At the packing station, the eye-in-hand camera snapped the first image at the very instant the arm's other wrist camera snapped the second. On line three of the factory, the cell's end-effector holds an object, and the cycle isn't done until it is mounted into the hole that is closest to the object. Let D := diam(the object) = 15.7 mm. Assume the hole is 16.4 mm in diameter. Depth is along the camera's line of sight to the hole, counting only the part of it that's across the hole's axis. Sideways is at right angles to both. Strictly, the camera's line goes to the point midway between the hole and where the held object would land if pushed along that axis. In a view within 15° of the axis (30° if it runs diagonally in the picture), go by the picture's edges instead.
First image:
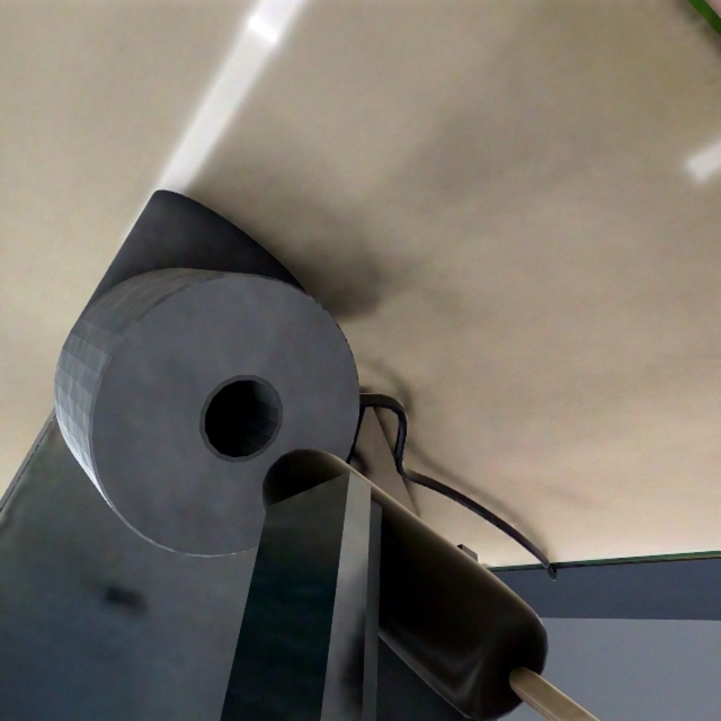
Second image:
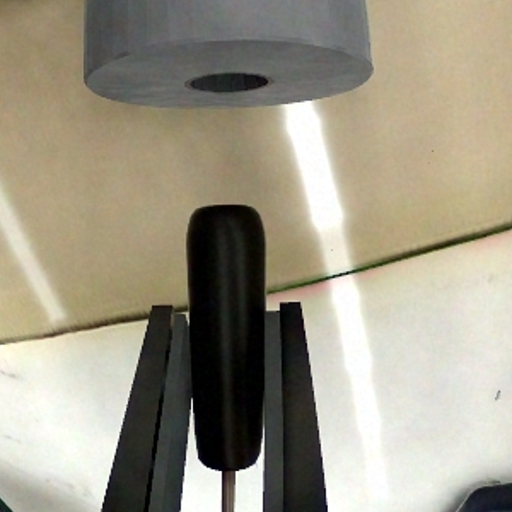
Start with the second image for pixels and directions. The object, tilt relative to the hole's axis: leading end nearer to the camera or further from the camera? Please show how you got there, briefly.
Leading end at (224, 206)
50 mm back along its center line: (228, 448)
If it were straight, that would be at (229, 440)
The difference has a component of 8.9 px nearer to the camera
At about 2.15 px/mm, that's 8.9 / 2.15 = 4.1 mm
Its rear end leans asin(4.1 / 50) = 5° that way, so its leading end points further from the camera
Answer: further
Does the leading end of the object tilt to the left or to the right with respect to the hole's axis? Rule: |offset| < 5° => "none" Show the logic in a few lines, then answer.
Leading end at (224, 206)
50 mm back along its center line: (228, 448)
If it were straight, that would be at (229, 440)
The difference has a component of 0.4 px to the left
At about 4.74 px/mm, that's 0.4 / 4.74 = 0.1 mm
Its rear end leans asin(0.1 / 50) = 0° that way
Answer: none
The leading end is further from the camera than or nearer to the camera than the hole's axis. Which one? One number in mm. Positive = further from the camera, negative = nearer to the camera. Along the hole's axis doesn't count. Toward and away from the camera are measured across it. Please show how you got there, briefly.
The second image: leading end at (224, 206), hole at (229, 83)
The first image: leading end at (293, 481), hole at (242, 418)
Let g be the gap along the axis, d the offset away from the second image's camera, and s the offset to the right in the second image
s ≈ -1.8 mm
In the second image it looks 23.8 mm out along the axis: 0.97 g + 0.23 d = 23.8
In the first image it looks 5.4 mm across the axis (down is positive): -0.99 d - 0.13 s = 5.4
Solving: g = 25.8 mm, d = -5.2 mm
Answer: -5.2
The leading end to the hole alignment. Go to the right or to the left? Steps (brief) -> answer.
Leading end at (224, 206), hole at (229, 83)
Gap along the axis ≈ 25.7 mm
Pushed straight in, it lands at (220, 77)
Its miss has a component of 8.8 px to the left
Scale that way ≈ 4.88 px/mm
Offset = 8.8 / 4.88 = 1.8 mm
Answer: right
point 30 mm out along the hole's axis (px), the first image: (316, 458)
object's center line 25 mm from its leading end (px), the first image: (369, 548)
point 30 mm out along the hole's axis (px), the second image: (234, 226)
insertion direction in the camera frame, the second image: [-0.03, -1.00, -0.04]
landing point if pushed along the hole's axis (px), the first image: (234, 443)
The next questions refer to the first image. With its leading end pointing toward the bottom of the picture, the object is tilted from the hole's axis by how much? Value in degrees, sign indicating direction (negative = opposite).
-5
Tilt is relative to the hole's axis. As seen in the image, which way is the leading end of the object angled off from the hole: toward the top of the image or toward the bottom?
top
